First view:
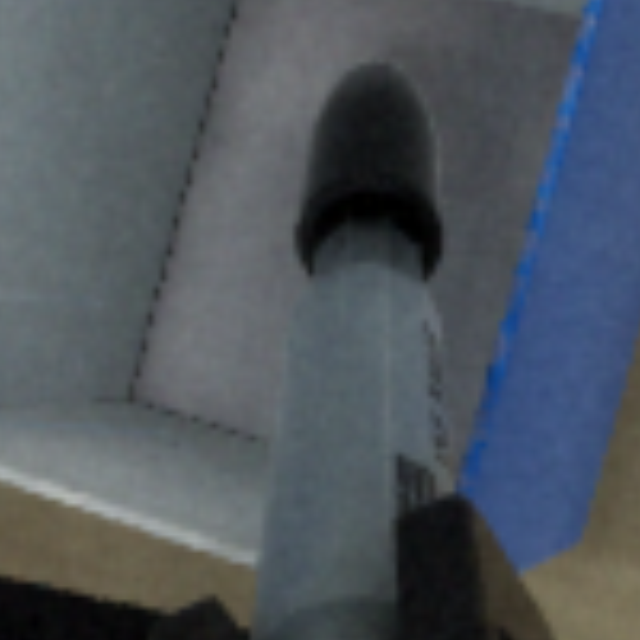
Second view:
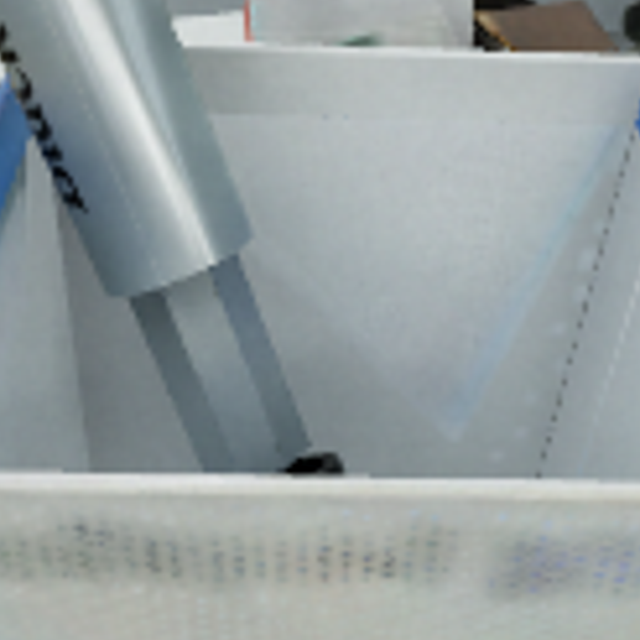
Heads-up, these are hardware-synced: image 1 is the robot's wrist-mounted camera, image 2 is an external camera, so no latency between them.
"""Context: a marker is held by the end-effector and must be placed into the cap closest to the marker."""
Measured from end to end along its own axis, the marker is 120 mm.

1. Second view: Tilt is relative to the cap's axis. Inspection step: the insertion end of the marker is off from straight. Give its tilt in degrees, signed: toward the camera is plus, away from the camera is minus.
-11°

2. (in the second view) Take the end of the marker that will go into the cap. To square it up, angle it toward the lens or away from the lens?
Toward the lens

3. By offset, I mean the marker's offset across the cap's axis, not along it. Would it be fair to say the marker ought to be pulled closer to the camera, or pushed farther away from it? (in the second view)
pulled

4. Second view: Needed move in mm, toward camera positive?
2.7 mm

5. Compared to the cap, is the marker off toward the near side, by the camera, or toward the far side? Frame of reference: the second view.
Toward the far side, 2.7 mm.
